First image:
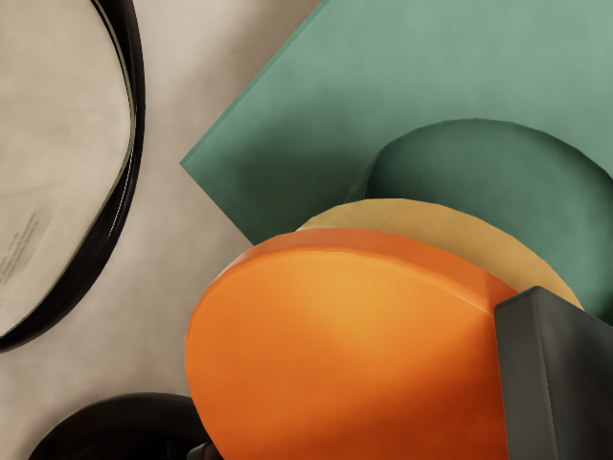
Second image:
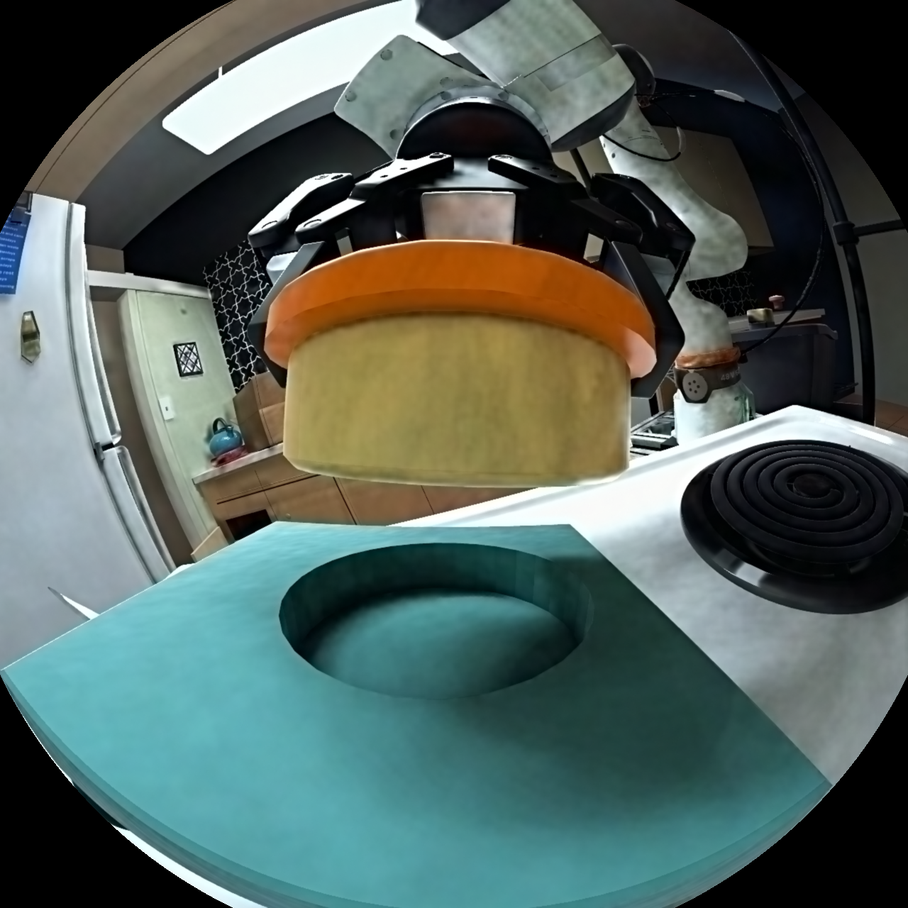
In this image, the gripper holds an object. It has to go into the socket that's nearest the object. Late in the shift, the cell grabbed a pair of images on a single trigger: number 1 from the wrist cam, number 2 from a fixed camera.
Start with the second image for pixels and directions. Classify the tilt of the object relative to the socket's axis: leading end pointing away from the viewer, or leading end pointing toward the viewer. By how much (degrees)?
2° toward
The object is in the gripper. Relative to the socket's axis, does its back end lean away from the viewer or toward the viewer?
Away
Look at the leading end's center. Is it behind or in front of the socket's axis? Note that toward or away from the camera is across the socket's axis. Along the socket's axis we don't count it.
In front
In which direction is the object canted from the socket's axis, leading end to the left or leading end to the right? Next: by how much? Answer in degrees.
3° left
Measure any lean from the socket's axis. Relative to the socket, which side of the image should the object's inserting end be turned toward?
Right
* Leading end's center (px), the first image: x=422, y=344
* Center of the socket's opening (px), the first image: x=482, y=267
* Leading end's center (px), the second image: x=455, y=467
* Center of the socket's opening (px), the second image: x=435, y=591
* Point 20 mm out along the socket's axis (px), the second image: x=433, y=508
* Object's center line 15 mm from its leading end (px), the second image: x=458, y=395
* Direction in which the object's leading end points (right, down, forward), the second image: [-0.04, 1.00, 0.03]
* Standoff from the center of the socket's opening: 29.0 mm
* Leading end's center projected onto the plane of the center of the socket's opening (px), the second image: x=457, y=594
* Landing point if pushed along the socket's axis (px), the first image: x=461, y=272
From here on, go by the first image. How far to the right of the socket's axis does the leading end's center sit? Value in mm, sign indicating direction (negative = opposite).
-3.4
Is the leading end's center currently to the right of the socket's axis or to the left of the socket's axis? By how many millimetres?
3.4 mm left
